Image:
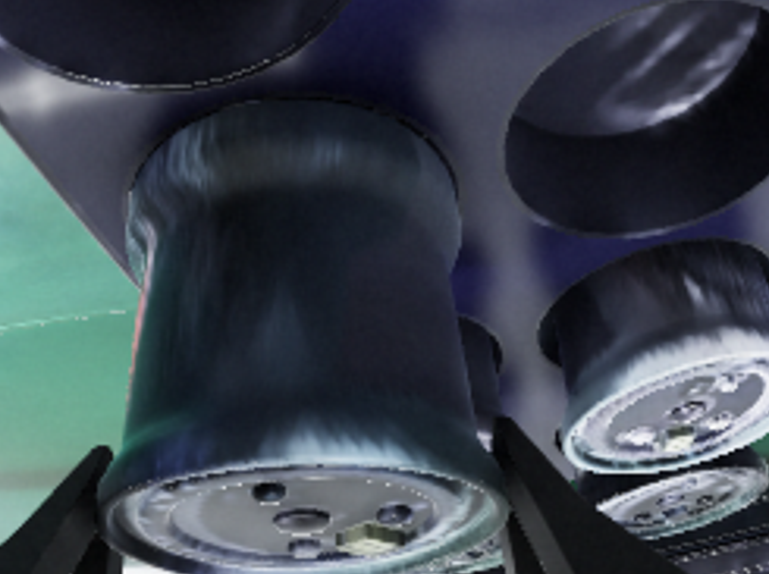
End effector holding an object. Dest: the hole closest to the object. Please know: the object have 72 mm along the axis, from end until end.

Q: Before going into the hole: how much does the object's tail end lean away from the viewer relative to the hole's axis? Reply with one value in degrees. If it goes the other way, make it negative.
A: 0

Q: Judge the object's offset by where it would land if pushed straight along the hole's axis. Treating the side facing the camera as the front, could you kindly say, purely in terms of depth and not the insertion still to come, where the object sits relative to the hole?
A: In front of it

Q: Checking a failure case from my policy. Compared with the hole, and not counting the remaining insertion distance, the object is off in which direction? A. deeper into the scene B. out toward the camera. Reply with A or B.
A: B

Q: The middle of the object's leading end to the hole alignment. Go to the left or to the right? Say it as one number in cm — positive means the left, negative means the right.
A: 0.0

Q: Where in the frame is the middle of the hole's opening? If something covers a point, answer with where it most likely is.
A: (294, 214)

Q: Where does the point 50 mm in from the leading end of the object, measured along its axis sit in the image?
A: (299, 424)

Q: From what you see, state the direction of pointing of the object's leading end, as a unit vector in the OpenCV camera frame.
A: [-0.03, -0.77, 0.63]

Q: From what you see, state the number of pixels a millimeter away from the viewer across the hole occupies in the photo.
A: 2.8

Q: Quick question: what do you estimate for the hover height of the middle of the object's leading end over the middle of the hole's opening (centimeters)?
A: 0.2 cm

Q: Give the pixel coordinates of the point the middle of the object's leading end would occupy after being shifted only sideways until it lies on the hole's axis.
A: (294, 223)

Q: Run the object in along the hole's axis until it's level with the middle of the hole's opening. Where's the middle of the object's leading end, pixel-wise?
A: (292, 205)
